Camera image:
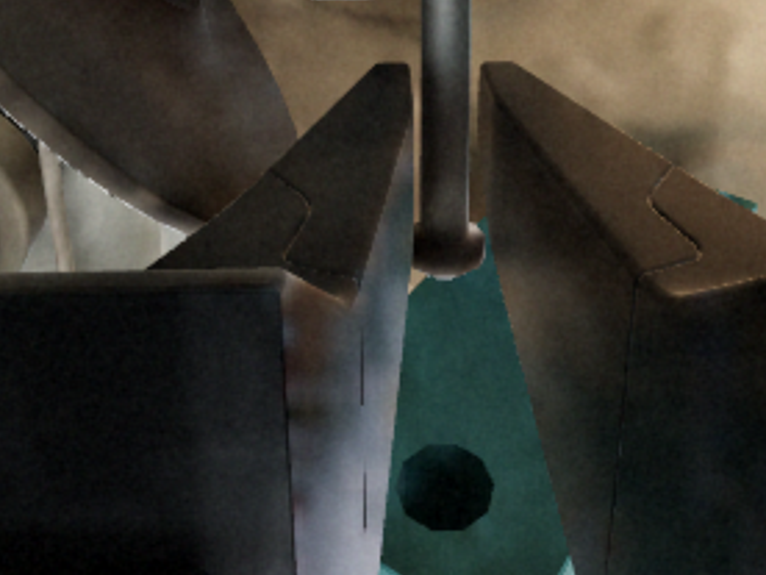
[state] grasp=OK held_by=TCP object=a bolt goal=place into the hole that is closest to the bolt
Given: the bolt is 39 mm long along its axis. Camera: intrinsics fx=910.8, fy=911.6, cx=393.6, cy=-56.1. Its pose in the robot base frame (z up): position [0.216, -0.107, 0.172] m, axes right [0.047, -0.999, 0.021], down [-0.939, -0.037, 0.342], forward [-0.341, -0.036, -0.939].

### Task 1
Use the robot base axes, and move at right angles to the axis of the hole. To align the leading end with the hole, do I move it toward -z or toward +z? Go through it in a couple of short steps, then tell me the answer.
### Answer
Move to the right ≈ 0.3 mm, along [0.06, -1.00, 0.08]
Move away from the viewer ≈ -3.8 mm, along [0.00, -0.08, -1.00]
z: 0.3 × 0.08 + -3.8 × -1.0 = 3.8 mm
Final answer: +z

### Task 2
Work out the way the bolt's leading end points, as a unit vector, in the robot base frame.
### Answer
[-0.98, -0.04, 0.21]

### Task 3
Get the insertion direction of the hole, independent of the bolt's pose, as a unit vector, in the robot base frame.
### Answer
[-1.00, -0.06, 0.00]

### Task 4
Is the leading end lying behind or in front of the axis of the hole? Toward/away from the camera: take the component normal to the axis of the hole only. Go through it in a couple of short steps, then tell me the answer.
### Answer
Leading end at [443, 266], hole at [444, 485]
Gap along the axis ≈ 32.1 mm
Pushed straight in, it lands at [442, 460]
Its miss has a component of 25.2 px away from the viewer
Scale that way ≈ 6.63 px/mm
Offset = 25.2 / 6.63 = 3.8 mm
Final answer: behind

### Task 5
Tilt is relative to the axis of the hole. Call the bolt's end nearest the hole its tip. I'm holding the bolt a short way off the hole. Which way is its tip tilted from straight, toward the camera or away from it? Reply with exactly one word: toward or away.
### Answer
toward

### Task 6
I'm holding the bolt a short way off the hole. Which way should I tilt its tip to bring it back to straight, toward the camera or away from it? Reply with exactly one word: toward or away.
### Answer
away
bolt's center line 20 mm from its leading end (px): [445, 110]
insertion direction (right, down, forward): [0.01, 0.94, 0.34]
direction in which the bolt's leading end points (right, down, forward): [0.00, 0.99, 0.14]
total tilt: 12°
